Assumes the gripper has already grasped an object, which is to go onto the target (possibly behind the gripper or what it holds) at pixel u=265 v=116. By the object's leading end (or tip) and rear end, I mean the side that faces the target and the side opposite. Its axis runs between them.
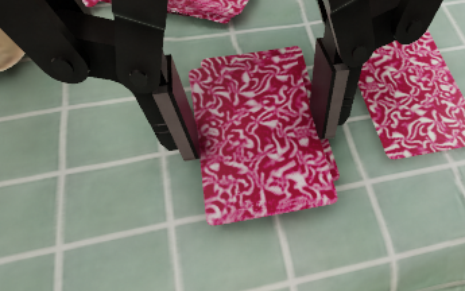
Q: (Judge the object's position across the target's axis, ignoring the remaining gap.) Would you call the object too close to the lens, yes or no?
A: Yes
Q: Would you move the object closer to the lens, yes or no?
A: No
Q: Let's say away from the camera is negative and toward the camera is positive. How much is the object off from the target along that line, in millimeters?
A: +14 mm
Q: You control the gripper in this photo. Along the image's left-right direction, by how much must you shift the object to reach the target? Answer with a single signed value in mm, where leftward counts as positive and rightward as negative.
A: -5 mm
